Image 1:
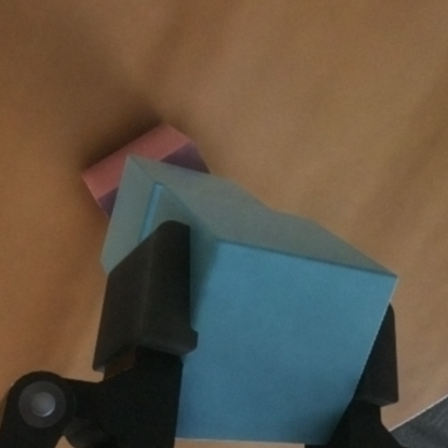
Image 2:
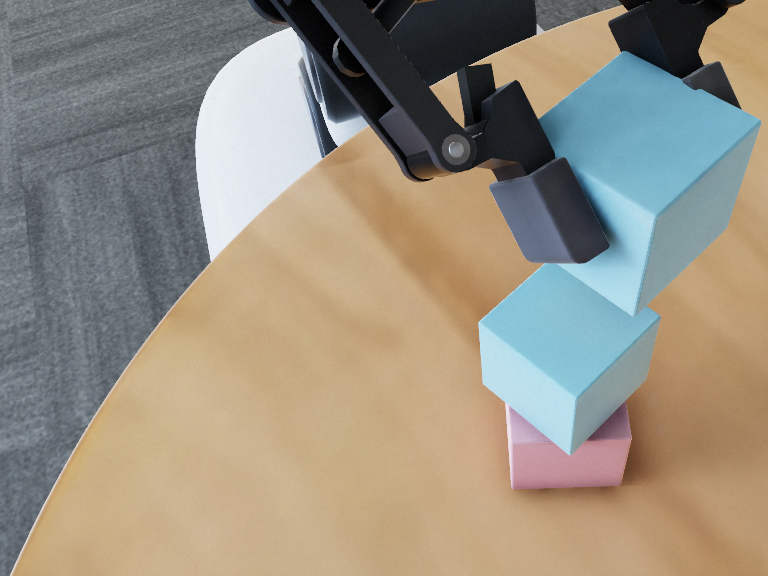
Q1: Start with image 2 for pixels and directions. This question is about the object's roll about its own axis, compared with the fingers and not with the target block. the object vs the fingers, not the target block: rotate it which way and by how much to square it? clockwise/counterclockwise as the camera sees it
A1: clockwise, 8°
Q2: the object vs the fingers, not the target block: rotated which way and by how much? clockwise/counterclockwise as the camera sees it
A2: counterclockwise, 8°
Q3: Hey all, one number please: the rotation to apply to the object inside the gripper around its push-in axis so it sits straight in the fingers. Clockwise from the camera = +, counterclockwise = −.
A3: 8°
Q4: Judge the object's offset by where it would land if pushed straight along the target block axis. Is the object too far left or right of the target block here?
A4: right
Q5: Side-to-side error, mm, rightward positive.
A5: 9 mm
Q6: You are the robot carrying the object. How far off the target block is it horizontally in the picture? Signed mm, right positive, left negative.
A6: +9 mm
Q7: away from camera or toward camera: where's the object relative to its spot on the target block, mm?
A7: away from camera, 3 mm
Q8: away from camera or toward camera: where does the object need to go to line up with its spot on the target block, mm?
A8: toward camera, 3 mm
